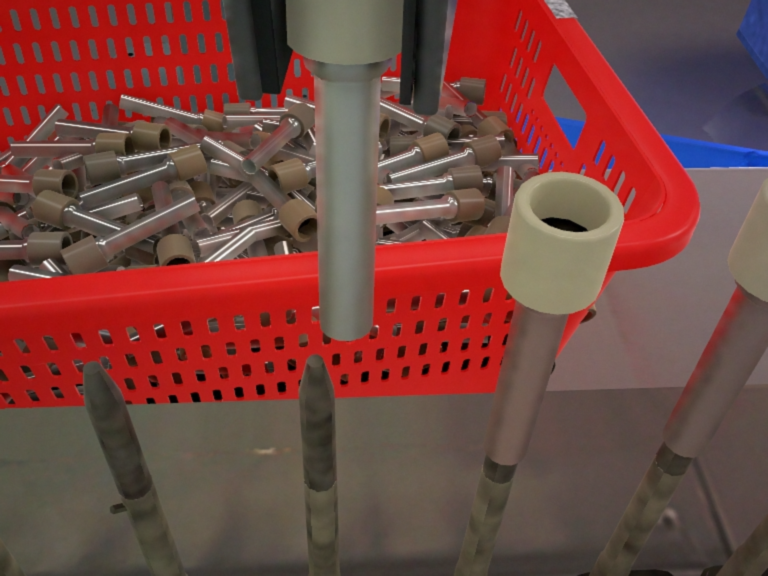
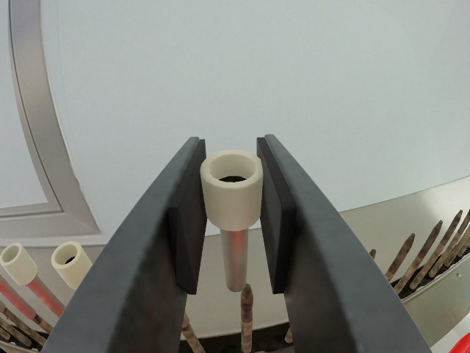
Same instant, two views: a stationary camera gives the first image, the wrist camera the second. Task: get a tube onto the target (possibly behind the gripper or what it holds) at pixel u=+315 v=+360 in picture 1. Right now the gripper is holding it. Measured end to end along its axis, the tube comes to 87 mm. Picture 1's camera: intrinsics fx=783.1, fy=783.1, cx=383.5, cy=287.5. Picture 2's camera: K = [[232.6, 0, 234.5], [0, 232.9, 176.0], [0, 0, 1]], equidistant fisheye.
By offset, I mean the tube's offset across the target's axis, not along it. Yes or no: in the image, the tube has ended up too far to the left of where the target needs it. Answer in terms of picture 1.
No
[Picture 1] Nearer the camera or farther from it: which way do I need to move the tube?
Nearer the camera.
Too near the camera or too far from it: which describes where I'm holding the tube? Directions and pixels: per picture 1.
Too far from it.
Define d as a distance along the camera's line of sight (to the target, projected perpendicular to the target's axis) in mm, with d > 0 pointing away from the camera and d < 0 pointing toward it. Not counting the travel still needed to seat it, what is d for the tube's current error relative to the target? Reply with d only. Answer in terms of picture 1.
3
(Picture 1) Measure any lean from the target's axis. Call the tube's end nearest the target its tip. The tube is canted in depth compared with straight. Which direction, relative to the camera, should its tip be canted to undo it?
Away from the camera
